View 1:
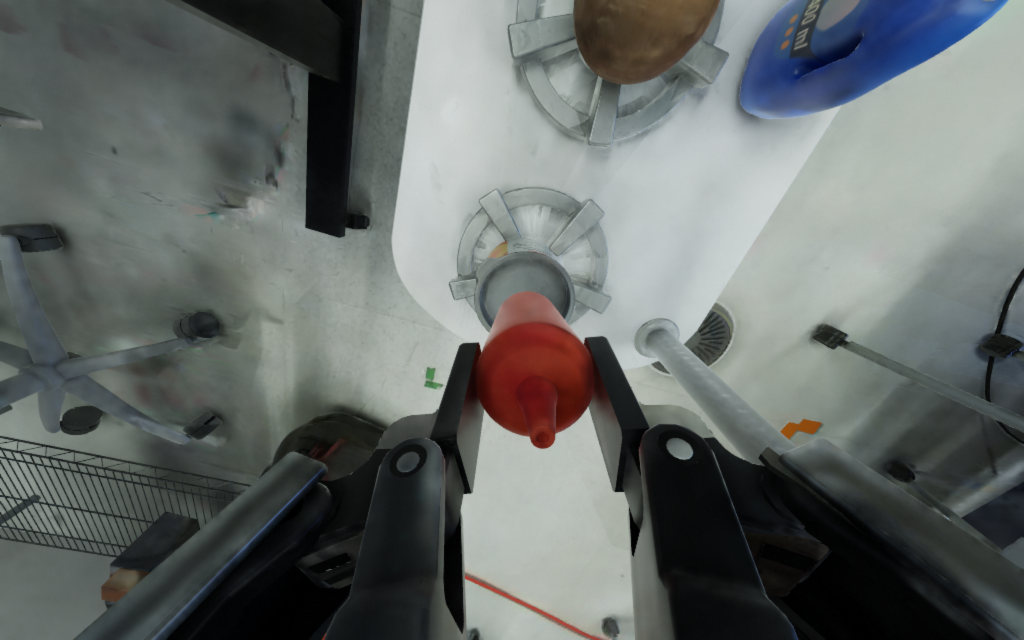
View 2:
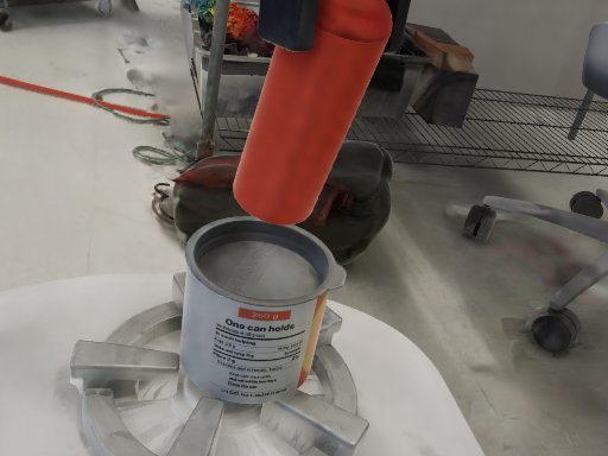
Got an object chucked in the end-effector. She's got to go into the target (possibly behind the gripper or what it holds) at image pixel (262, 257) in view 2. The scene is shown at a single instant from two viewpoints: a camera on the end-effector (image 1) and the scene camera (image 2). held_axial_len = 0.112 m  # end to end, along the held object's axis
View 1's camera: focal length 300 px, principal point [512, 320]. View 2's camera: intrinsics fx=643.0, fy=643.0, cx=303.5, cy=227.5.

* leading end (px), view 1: [527, 321]
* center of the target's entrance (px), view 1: [524, 301]
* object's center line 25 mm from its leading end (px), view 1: [528, 331]
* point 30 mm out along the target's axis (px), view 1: [526, 321]
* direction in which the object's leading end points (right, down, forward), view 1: [0.02, -0.20, 0.98]
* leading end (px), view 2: [272, 197]
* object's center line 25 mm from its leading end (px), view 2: [290, 150]
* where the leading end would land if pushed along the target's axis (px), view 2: [261, 257]
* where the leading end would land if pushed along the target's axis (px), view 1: [525, 301]

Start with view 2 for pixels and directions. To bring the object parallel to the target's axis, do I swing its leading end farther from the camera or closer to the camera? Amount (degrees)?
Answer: 11° closer

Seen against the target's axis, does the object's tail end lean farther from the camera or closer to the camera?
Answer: closer
